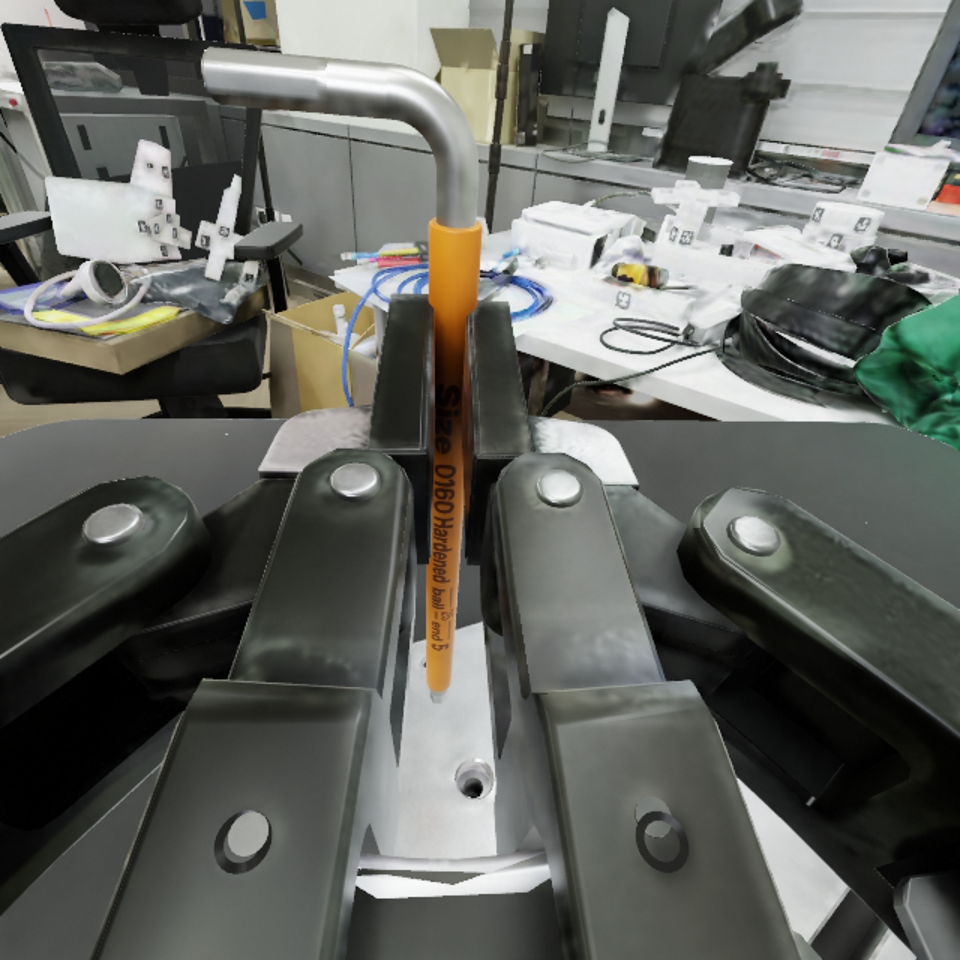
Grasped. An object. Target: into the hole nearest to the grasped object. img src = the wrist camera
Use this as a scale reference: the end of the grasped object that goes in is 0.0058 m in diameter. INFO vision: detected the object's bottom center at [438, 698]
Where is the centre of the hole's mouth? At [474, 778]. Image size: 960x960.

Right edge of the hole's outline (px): [492, 779]
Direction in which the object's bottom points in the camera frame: [-0.07, 0.75, 0.66]
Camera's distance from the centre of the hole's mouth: 20.2 cm
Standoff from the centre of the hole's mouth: 27 mm
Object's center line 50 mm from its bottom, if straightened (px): [442, 590]
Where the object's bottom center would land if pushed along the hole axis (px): [436, 742]
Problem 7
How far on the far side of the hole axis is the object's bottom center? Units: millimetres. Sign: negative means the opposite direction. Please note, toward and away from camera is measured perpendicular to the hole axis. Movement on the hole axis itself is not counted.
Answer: 11
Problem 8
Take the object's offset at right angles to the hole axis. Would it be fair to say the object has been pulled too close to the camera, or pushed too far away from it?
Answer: pushed
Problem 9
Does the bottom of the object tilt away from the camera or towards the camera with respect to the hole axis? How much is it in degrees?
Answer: Away, 5 degrees
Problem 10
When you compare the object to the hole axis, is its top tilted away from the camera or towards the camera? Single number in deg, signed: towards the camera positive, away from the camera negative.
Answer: 5
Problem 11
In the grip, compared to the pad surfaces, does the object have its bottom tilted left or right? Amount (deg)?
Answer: Left, 1 degree
